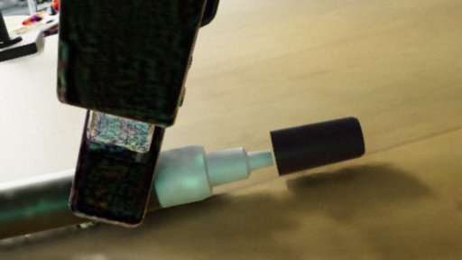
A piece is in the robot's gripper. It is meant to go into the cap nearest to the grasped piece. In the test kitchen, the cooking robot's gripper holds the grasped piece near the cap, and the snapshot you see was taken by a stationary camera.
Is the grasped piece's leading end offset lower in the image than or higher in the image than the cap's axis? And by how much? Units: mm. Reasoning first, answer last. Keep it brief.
Leading end at [272, 157], cap at [274, 153]
Gap along the axis ≈ 0.9 mm
Pushed straight in, it lands at [275, 156]
Its miss has a component of 3.0 px down in the image
Scale that way ≈ 3.26 px/mm
Offset = 3.0 / 3.26 = 0.9 mm
So: Lower, 0.9 mm
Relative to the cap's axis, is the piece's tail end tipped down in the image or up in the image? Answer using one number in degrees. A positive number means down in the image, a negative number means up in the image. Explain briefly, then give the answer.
Leading end at [272, 157]
50 mm back along its center line: [113, 189]
If it were straight, that would be at [114, 190]
The difference has a component of 1.4 px up in the image
At about 3.24 px/mm, that's 1.4 / 3.24 = 0.4 mm
Its tail end leans asin(0.4 / 50) = 0° that way
So: 0
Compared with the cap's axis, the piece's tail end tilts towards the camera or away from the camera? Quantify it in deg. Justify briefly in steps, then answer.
Leading end at [272, 157]
50 mm back along its center line: [113, 189]
If it were straight, that would be at [114, 190]
The difference has a component of 0.5 px towards the camera
At about 0.82 px/mm, that's 0.5 / 0.82 = 0.6 mm
Its tail end leans asin(0.6 / 50) = 1° that way, so its leading end points away from the camera
So: Towards, 1°
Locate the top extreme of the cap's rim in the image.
[270, 135]
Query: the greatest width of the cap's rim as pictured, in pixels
38 px
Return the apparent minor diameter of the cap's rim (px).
1 px
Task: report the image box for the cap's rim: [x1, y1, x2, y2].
[270, 135, 278, 172]
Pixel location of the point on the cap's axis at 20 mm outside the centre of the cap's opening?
[211, 167]
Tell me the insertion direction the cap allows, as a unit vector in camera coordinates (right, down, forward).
[0.98, -0.21, -0.05]
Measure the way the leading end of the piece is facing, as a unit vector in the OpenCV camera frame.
[0.98, -0.20, -0.03]
